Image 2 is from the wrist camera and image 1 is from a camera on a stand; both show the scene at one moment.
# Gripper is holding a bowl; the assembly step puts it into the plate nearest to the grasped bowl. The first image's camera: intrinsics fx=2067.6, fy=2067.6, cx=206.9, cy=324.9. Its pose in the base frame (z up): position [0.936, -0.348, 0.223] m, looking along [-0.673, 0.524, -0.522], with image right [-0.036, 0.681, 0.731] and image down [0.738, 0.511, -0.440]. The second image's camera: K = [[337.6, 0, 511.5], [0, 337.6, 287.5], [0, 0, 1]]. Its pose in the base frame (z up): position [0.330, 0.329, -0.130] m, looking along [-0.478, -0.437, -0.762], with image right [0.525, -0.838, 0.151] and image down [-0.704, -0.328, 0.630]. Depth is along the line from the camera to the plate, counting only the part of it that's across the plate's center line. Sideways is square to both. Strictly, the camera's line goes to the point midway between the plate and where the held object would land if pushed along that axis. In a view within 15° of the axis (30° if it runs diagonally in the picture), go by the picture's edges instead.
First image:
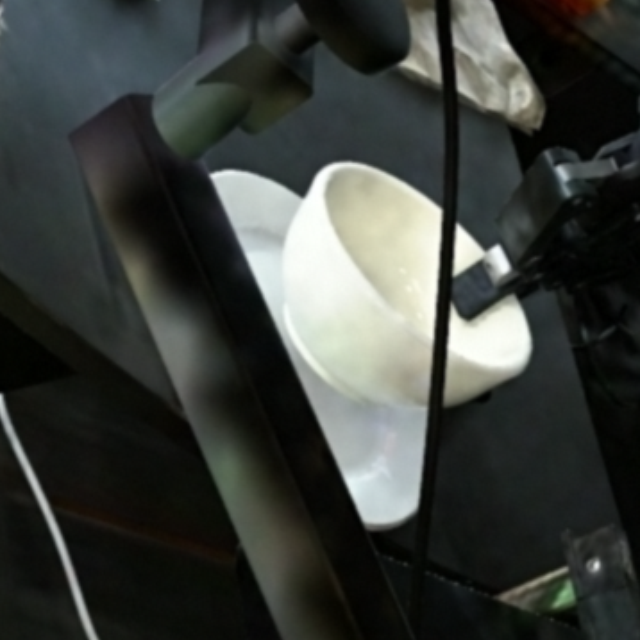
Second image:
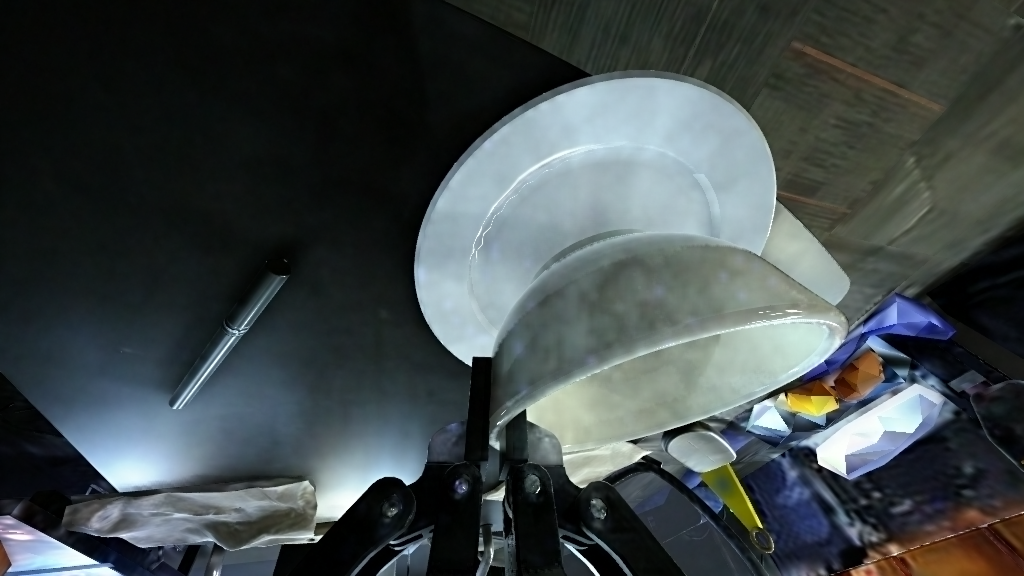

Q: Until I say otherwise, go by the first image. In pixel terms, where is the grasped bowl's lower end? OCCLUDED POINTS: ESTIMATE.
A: [341, 350]
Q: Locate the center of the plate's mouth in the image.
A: [313, 343]
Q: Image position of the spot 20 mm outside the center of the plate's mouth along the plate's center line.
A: [345, 325]
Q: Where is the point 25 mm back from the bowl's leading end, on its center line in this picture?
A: [375, 317]
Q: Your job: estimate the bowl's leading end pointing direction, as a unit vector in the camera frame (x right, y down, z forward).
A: [-0.60, 0.64, 0.47]
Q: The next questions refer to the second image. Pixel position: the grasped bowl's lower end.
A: [597, 281]
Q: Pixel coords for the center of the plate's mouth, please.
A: [597, 281]
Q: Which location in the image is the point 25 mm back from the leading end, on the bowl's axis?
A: [616, 324]
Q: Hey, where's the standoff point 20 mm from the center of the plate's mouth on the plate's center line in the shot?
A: [611, 306]
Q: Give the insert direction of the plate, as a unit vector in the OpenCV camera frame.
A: [-0.15, -0.63, 0.76]
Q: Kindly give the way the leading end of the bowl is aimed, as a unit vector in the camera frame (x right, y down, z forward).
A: [-0.19, -0.79, 0.58]
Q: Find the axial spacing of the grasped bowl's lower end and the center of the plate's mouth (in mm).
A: 10.1 mm
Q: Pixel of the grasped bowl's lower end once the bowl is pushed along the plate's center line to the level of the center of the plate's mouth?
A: [591, 269]
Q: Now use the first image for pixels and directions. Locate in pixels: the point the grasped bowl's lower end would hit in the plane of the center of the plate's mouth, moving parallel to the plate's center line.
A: [325, 359]
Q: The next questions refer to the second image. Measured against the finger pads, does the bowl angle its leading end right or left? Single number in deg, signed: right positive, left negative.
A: -11
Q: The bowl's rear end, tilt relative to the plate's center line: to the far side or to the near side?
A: far side
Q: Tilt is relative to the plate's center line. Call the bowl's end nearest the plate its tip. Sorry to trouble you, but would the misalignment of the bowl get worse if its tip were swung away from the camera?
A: No
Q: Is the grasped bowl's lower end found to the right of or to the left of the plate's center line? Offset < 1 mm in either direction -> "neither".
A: neither
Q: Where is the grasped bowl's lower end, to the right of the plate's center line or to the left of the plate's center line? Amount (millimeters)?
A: 0.0 mm
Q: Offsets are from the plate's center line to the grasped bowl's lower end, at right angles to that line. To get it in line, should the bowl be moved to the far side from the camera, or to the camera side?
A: To the far side from the camera, 9.6 mm.
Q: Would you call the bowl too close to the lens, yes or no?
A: Yes
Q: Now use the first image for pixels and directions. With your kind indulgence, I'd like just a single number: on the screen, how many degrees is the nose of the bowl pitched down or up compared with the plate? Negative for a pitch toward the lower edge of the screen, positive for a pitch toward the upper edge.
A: -14°
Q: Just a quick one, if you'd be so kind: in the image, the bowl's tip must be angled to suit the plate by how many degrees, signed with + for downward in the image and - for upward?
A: -14°
